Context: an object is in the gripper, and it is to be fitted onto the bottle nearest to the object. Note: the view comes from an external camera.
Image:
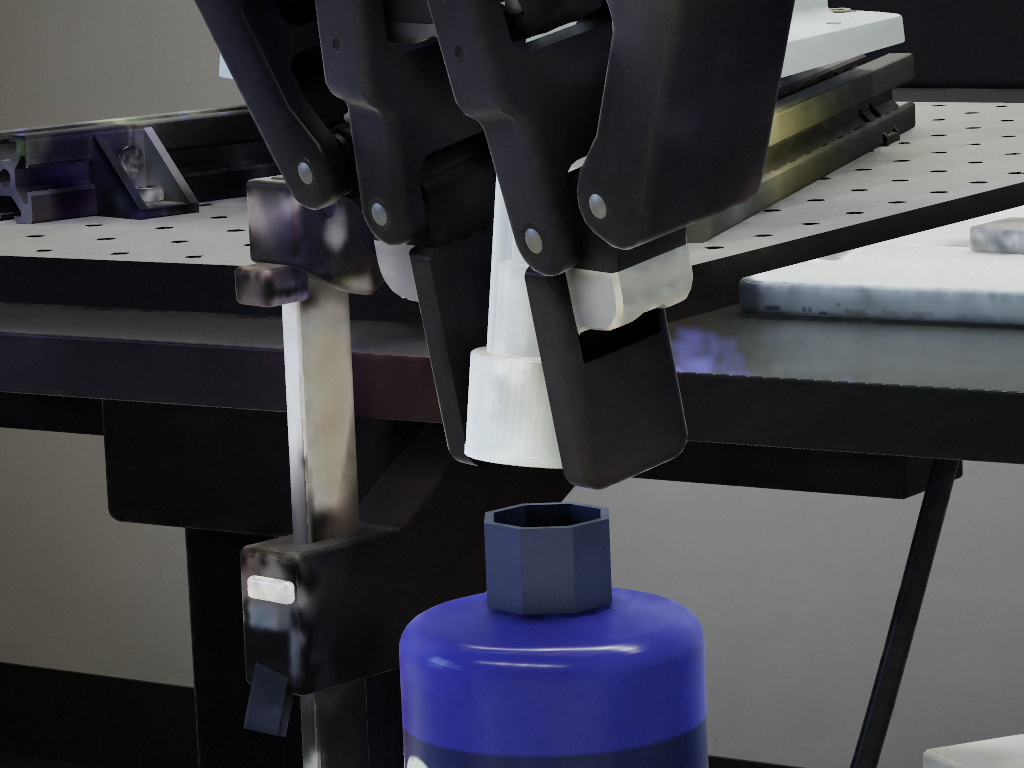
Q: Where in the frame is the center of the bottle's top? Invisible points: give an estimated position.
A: (547, 515)
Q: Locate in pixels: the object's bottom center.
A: (549, 458)
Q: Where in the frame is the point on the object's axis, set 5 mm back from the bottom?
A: (550, 427)
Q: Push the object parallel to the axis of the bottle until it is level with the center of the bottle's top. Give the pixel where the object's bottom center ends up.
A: (551, 523)
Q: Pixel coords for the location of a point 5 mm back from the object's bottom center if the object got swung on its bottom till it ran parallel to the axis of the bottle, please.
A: (548, 428)
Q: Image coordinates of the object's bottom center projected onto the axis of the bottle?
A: (544, 450)
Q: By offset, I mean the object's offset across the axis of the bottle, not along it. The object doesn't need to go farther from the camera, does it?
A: Yes, it does.
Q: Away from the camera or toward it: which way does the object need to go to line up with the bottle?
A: away
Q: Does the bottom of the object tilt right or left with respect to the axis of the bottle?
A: left
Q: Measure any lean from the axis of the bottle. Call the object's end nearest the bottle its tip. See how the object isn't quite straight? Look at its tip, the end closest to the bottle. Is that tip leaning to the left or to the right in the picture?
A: Left
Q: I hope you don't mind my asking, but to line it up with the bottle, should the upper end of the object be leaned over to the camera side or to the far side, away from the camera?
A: Camera side
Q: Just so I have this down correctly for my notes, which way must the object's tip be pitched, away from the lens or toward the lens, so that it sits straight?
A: Away
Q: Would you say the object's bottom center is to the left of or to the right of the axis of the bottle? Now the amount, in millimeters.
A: right, 0.7 mm
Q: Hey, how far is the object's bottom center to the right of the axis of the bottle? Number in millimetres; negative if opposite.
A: 0.7
